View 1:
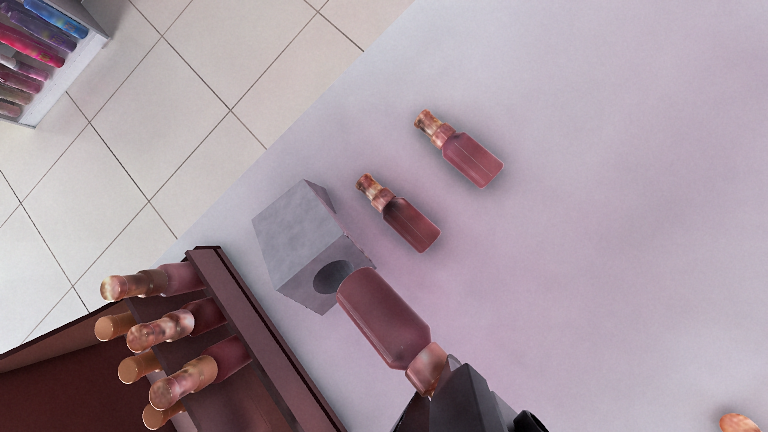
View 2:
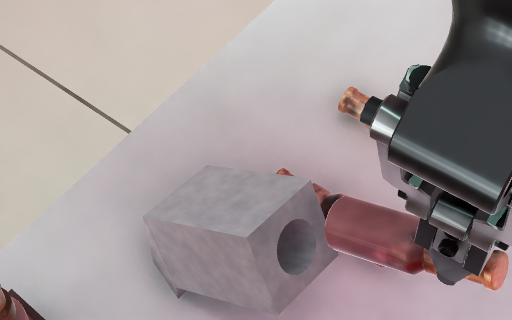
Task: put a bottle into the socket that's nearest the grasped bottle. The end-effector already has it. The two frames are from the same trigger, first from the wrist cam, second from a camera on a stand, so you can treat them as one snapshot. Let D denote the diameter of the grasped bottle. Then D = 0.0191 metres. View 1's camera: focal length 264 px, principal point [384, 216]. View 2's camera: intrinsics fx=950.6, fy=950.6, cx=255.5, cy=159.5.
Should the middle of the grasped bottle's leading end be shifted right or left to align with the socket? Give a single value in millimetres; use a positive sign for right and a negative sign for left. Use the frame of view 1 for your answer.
-5.8

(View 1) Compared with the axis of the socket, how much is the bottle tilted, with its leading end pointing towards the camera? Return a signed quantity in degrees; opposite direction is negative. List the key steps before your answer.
If it were straight, the bottle would be seen about 53° from end-on
It's seen about 65° from end-on
Its rear end leans 65 - 53 = 12° away from the camera, so its leading end points towards the camera
So: 12

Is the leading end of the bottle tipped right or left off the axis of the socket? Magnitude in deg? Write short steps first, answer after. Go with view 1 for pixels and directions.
Leading end at [353, 282]
30 mm back along its center line: [406, 343]
If it were straight, that would be at [395, 346]
The difference has a component of 12.5 px right
At about 3.11 px/mm, that's 12.5 / 3.11 = 4.0 mm
Its rear end leans asin(4.0 / 30) = 8° that way, so its leading end points left
So: left, 8°

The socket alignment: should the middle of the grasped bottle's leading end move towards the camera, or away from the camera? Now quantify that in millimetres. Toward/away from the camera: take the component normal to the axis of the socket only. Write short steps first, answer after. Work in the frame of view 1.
View 1: leading end at [353, 282], socket at [334, 277]
View 2: leading end at [337, 221], socket at [296, 246]
Let g be the gap along the axis, d the offset away from view 1's camera, and s the offset to the right in view 1
s ≈ 5.8 mm
In view 1 it looks 5.8 mm out along the axis: 0.76 g + 0.65 d - 0.02 s = 5.8
In view 2 it looks -11.3 mm across the axis (down is positive): 0.85 d - 0.52 s = -11.3
Solving: g = 16.1 mm, d = -9.7 mm
So: away, 9.7 mm
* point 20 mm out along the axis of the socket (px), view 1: [353, 310]
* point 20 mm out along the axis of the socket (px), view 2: [339, 255]
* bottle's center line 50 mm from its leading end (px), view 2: [473, 262]
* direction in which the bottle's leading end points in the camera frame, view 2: [-0.80, -0.22, 0.55]
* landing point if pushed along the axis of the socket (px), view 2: [302, 215]
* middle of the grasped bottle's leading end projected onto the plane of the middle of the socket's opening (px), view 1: [337, 258]
